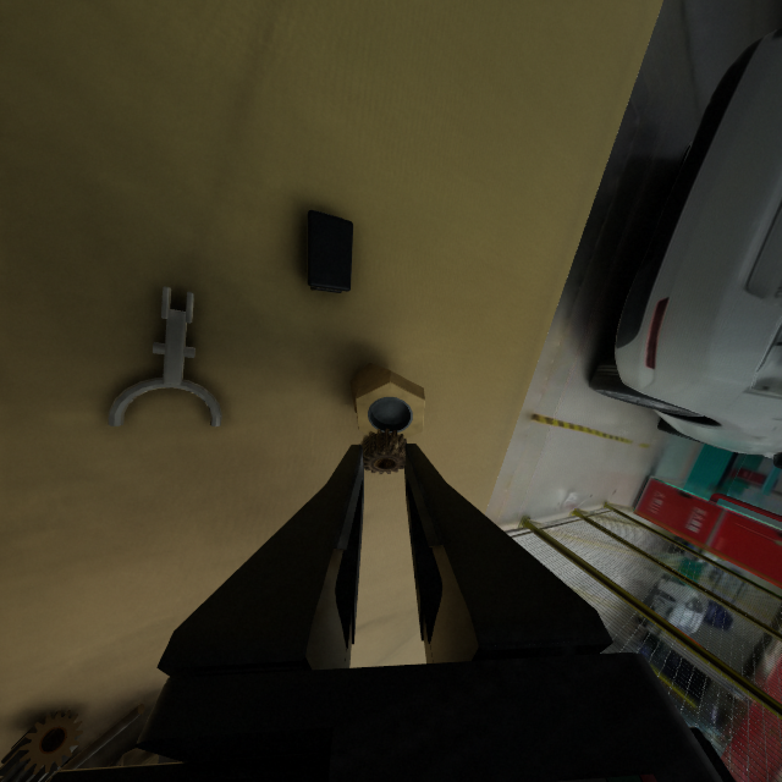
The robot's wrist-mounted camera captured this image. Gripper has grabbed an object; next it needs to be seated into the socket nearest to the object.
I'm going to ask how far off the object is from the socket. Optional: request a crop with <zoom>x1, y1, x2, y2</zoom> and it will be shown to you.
<zoom>330, 330, 460, 460</zoom>
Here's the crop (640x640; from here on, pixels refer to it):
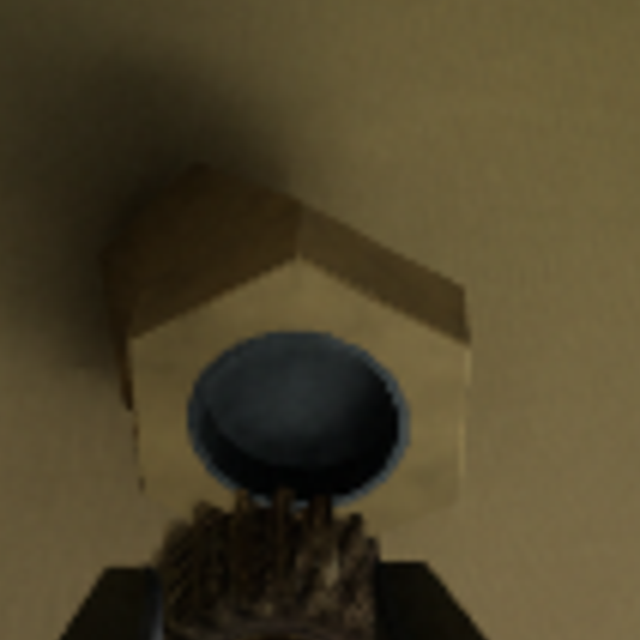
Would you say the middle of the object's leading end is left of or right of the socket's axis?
left
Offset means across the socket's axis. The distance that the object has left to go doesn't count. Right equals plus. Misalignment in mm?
-1.8 mm
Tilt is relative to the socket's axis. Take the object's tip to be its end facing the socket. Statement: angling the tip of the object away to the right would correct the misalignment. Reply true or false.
true
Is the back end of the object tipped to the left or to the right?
right
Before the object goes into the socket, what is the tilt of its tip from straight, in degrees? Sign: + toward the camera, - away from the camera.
+14.2°
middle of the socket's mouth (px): (297, 425)
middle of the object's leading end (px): (266, 555)
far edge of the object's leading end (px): (257, 615)
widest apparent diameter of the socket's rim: 203 px
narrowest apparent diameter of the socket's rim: 163 px
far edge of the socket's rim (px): (289, 503)
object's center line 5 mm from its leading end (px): (267, 602)
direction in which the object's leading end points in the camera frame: [-0.04, -0.71, 0.70]
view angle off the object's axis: 56.3°
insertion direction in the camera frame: [0.05, -0.51, 0.86]
